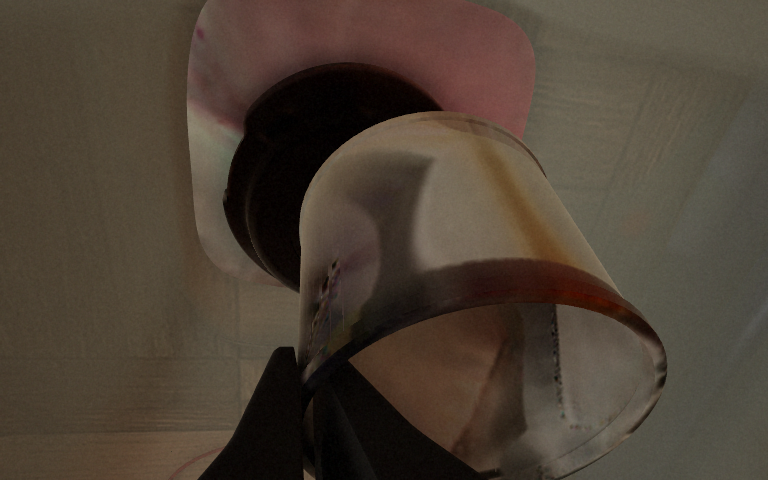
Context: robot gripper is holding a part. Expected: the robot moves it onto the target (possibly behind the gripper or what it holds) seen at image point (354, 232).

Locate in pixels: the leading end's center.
(425, 227)

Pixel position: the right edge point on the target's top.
(428, 213)

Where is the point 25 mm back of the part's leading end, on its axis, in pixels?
(444, 298)

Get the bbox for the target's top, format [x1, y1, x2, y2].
[278, 162, 429, 292]

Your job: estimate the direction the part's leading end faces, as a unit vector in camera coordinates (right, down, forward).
[-0.10, -0.63, 0.77]

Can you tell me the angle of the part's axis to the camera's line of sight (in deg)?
39

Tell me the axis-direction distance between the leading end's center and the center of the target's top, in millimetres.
26.0

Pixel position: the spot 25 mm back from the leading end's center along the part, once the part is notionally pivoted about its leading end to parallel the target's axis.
(448, 287)

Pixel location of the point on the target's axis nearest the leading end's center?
(362, 283)

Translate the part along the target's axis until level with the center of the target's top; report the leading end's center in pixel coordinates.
(407, 182)

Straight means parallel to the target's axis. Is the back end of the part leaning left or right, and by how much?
Left, 3°

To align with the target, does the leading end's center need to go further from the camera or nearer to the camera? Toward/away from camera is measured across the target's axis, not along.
further

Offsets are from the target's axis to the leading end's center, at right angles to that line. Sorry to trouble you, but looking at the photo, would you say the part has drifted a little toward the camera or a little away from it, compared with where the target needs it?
toward

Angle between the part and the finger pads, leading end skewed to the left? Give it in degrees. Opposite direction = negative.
-3

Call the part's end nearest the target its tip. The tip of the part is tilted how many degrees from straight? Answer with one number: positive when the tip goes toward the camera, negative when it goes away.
+6°

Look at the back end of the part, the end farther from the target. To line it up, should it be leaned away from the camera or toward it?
Toward it
